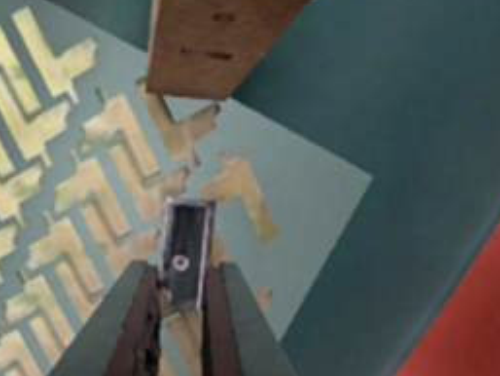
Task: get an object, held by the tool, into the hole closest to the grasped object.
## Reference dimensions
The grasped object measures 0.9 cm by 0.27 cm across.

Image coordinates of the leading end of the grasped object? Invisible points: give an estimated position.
(191,198)

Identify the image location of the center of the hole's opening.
(206,54)

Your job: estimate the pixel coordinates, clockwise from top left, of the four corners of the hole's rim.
(181,47), (234,54), (230,60), (179,53)

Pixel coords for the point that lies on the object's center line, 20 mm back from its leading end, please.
(182,304)

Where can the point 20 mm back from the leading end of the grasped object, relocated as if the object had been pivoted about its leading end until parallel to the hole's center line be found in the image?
(181,304)

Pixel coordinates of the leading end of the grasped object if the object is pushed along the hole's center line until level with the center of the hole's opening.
(206,48)

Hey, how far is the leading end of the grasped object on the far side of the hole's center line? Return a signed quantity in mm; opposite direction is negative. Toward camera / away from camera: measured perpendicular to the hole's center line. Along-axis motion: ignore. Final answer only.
-3.1

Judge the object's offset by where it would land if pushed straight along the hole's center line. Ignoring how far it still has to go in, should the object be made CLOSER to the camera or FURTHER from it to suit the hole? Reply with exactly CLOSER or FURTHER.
FURTHER

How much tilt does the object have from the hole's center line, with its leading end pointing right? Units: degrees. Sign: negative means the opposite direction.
-1

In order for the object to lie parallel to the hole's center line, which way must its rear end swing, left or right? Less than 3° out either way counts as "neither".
neither

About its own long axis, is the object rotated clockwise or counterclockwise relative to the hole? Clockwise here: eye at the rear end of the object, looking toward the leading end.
Clockwise

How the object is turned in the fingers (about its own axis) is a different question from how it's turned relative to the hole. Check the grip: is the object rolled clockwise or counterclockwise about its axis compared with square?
Clockwise

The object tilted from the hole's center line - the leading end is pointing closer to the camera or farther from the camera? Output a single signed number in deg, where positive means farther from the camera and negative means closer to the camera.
0
